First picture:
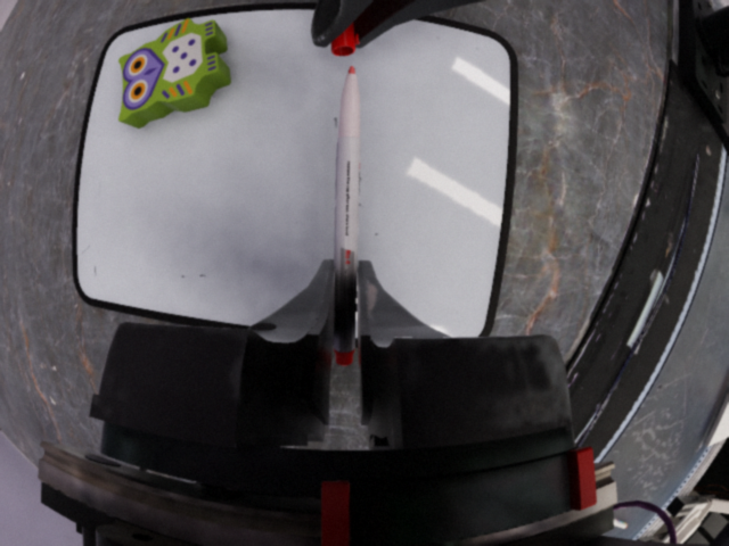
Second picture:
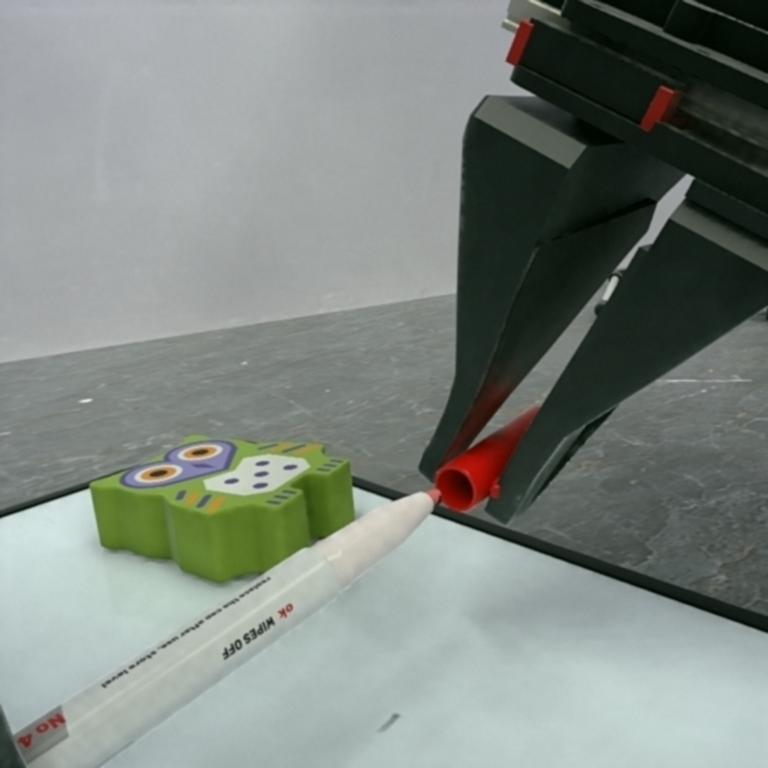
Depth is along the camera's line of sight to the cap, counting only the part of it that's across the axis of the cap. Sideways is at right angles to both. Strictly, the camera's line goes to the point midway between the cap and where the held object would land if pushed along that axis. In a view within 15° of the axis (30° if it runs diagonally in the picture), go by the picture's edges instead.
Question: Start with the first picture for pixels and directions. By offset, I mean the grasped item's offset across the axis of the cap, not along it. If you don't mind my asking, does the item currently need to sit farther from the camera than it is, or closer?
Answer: farther
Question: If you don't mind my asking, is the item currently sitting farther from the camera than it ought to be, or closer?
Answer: closer
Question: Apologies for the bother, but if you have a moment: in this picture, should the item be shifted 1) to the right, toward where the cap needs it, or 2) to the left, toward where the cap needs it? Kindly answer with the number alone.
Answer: 2
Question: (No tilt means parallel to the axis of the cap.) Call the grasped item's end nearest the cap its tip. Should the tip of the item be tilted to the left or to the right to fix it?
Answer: The tip should be tilted to the left.
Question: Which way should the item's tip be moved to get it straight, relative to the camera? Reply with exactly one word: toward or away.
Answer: away
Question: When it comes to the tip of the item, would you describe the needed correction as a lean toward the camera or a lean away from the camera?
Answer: Away
